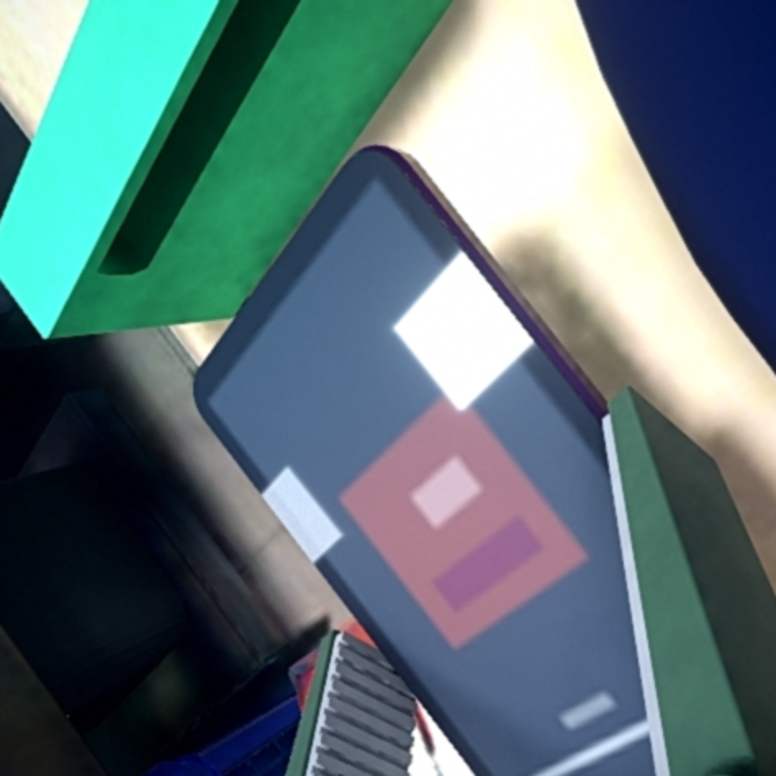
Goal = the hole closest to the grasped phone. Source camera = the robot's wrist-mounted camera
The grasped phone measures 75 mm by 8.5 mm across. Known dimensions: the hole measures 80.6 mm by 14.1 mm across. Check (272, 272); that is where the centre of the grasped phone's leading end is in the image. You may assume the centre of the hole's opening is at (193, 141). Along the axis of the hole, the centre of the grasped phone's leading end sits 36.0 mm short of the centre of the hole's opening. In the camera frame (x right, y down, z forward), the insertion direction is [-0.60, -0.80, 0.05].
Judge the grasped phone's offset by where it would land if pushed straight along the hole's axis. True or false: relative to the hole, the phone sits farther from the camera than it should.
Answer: False

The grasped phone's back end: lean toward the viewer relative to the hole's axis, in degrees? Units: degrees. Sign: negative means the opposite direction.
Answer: -1

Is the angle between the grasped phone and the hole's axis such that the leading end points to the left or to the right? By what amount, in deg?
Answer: Left, 1°

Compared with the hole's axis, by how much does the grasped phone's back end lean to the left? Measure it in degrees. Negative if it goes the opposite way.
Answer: -1

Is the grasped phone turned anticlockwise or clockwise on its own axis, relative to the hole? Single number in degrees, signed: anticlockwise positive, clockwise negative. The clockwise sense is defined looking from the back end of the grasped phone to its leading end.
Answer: -1

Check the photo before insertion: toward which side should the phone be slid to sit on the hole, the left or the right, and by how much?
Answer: The right, 3.3 mm

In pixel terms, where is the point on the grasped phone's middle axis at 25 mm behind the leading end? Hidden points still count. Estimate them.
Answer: (347, 368)

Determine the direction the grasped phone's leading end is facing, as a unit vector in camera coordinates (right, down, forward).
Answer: [-0.61, -0.79, 0.04]

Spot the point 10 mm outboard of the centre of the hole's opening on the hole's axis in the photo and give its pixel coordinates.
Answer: (220, 177)

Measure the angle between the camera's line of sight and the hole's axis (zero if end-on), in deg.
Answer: 55°

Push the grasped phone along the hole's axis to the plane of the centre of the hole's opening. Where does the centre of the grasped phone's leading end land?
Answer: (169, 136)
